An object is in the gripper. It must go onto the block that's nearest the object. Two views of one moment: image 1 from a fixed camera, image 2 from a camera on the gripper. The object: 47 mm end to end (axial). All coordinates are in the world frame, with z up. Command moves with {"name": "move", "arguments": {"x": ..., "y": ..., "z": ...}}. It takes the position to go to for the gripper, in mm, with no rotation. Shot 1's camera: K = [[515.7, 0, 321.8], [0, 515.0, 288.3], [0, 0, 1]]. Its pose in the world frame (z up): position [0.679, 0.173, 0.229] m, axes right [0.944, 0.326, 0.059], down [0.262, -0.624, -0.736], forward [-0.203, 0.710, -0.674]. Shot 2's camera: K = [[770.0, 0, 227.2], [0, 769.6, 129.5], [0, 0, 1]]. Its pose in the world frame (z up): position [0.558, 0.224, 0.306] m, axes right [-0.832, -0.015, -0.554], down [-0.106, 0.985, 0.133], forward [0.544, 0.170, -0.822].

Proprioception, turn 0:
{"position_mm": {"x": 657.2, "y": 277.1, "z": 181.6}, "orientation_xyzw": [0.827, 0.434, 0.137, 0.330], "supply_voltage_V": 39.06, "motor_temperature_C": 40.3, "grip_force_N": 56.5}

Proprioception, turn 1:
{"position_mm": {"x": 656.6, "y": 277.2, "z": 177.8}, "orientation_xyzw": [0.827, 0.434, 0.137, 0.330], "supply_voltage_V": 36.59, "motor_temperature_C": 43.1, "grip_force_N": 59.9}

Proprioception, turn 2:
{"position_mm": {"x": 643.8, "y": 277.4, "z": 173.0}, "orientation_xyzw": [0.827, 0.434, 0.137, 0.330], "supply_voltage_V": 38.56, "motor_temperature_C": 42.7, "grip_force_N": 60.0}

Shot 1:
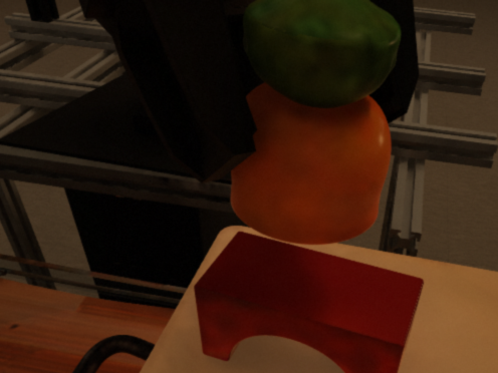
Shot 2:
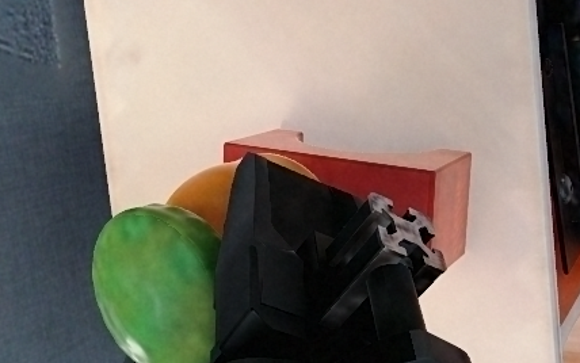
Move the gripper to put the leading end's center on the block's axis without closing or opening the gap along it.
{"name": "move", "arguments": {"x": 646.4, "y": 278.7, "z": 173.0}}
